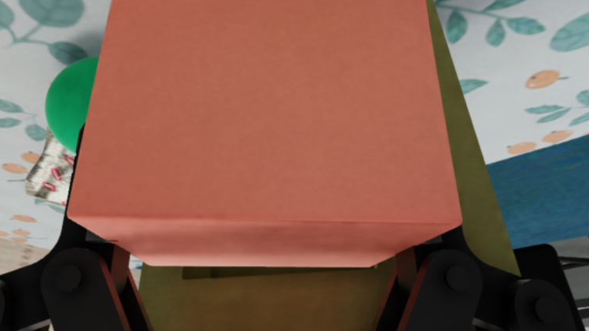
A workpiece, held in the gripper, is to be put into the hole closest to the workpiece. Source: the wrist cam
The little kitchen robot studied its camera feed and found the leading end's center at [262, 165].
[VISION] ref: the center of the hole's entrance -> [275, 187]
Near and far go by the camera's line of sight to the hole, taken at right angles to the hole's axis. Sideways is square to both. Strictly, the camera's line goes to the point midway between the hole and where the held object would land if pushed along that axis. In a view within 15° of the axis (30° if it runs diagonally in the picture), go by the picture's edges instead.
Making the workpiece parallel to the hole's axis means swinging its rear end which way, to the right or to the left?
left

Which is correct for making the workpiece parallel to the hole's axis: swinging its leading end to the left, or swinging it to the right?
right

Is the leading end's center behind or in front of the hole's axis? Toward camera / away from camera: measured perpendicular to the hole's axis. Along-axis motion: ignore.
in front

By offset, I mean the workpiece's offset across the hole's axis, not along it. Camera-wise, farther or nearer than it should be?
Nearer

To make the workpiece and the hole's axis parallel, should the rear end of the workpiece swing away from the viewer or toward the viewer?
away

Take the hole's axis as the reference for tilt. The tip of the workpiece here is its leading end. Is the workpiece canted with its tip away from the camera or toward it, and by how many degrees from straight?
Tip away from the camera, 14°

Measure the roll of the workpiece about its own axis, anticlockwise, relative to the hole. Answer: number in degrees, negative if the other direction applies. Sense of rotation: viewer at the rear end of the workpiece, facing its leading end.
-1

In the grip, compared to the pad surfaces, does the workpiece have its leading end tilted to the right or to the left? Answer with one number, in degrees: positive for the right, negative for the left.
-1

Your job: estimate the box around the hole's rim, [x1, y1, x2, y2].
[181, 108, 378, 280]

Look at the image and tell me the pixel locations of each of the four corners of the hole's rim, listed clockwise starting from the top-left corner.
[198, 126], [355, 108], [378, 268], [181, 280]

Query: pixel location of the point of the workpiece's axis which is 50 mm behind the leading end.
[273, 99]

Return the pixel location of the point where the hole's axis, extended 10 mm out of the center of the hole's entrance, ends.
[270, 176]

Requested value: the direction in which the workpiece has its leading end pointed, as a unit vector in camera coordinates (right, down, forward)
[-0.08, 0.43, 0.90]

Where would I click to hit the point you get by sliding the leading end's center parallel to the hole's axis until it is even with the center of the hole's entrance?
[276, 196]
